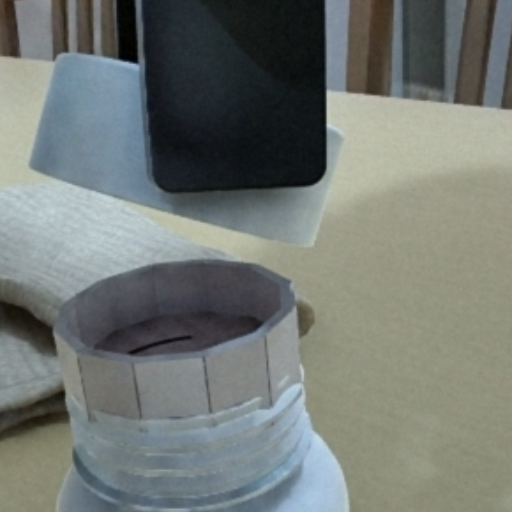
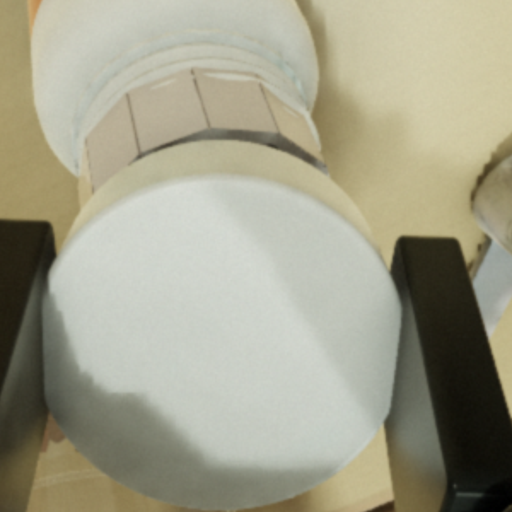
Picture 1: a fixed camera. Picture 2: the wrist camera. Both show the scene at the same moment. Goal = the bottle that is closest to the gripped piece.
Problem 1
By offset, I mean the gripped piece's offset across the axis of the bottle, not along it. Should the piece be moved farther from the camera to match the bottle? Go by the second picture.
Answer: Yes

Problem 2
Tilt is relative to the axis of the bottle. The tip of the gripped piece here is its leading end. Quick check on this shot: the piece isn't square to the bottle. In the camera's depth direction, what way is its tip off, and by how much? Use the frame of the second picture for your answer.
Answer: Away from the camera, 27.1°

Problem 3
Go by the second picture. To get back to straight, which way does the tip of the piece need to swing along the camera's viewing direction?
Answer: Toward the camera

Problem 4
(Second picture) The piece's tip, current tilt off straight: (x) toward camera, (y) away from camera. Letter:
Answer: y

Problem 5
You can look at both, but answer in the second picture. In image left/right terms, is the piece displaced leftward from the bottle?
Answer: Yes

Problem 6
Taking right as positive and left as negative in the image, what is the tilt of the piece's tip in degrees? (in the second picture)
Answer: 6.1°

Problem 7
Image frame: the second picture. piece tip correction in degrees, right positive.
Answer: -6.1

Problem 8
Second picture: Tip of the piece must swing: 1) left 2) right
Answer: 1
